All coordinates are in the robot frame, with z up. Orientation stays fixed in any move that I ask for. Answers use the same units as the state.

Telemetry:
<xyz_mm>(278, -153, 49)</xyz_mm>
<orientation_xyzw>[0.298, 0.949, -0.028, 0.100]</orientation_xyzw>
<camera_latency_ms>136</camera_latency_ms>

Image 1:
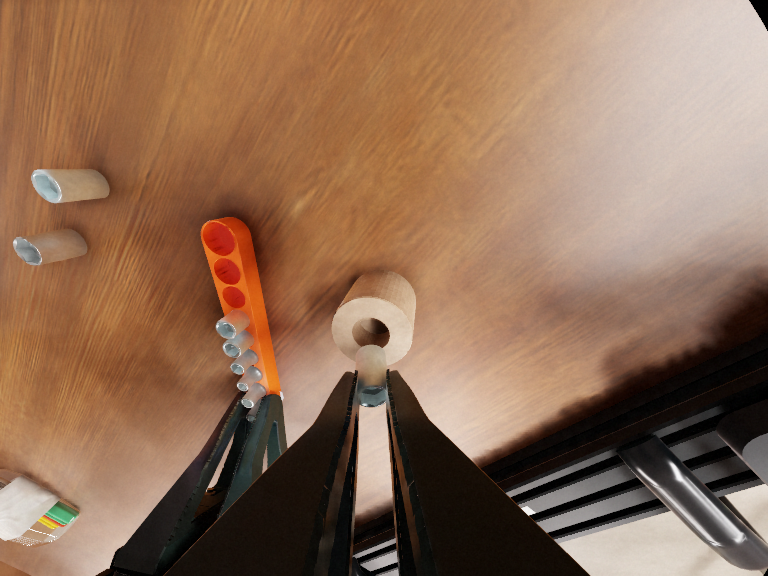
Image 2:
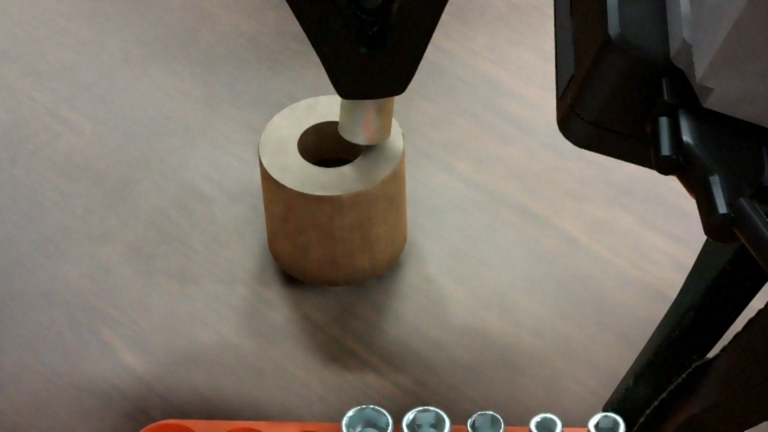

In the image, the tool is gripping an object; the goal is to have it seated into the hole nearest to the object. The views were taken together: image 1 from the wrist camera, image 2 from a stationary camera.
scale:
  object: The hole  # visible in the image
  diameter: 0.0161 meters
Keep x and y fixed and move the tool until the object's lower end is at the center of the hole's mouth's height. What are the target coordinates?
(278, -153, 46)

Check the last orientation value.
[0.298, 0.949, -0.028, 0.100]

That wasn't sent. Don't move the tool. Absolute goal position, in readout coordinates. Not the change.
(278, -153, 49)
